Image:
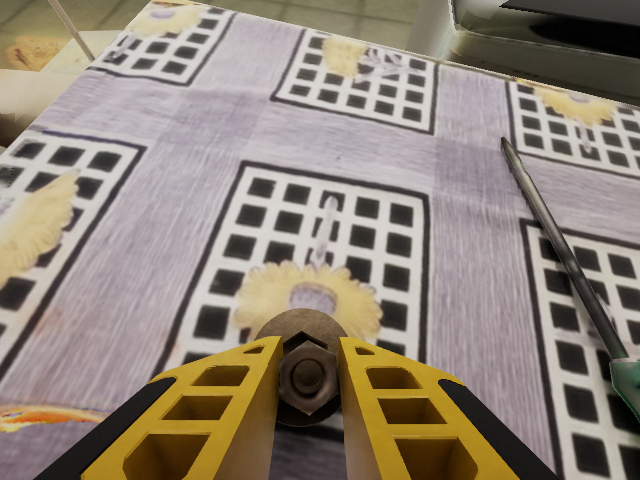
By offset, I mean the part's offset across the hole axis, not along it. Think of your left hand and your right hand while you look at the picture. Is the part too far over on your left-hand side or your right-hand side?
It's too far over on the right-hand side.
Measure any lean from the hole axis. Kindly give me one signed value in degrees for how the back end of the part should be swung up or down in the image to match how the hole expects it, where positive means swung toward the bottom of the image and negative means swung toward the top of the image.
-7°
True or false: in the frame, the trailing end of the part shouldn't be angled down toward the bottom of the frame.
True
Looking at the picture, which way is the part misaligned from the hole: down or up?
Down
